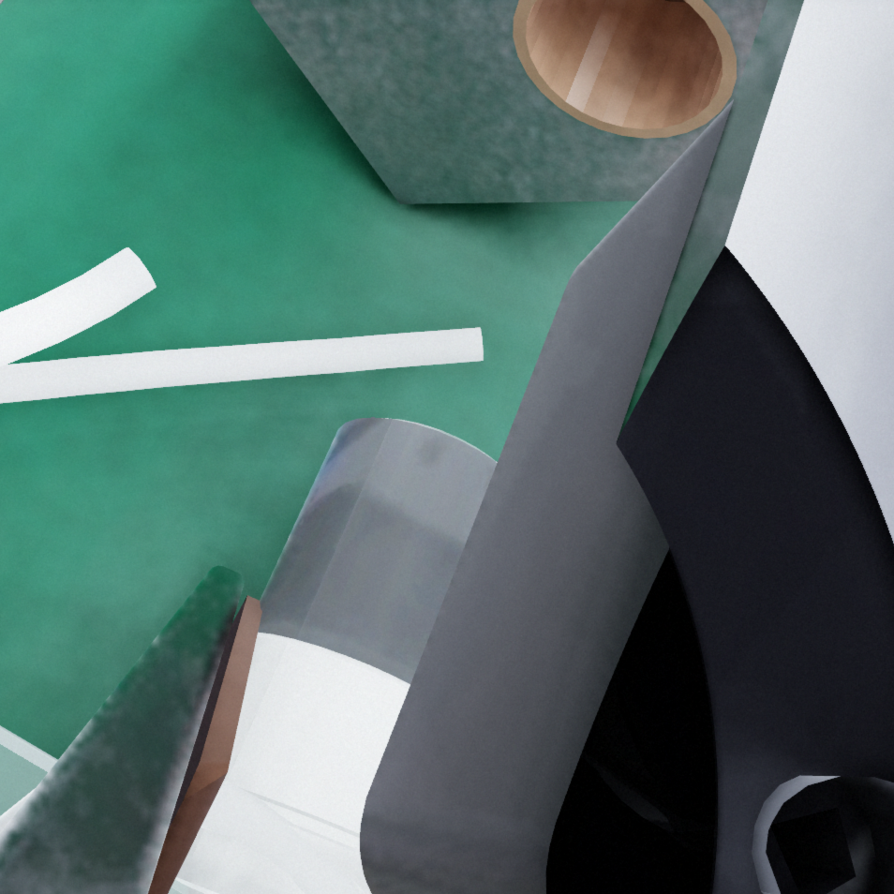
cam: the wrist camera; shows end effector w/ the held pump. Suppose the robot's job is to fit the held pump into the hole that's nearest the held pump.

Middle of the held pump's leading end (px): (436, 456)
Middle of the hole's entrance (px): (622, 56)
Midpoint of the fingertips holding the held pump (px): (313, 734)
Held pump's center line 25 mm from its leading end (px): (359, 646)
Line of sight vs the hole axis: 48°
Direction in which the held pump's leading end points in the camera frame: [0.32, -0.85, 0.42]
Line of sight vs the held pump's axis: 67°
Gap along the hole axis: 56.5 mm
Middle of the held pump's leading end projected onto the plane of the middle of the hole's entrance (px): (575, 106)
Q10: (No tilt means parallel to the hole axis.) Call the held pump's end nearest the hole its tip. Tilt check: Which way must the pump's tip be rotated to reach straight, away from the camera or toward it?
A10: The tip must be rotated 4° toward the camera.
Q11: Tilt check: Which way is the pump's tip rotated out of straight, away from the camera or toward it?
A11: The tip is rotated 4° away from the camera.
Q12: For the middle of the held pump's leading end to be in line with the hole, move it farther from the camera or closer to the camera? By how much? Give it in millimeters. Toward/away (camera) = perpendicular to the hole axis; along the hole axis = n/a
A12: 12.5 mm closer
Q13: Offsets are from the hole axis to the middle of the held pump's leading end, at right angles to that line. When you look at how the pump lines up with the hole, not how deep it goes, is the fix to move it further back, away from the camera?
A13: No
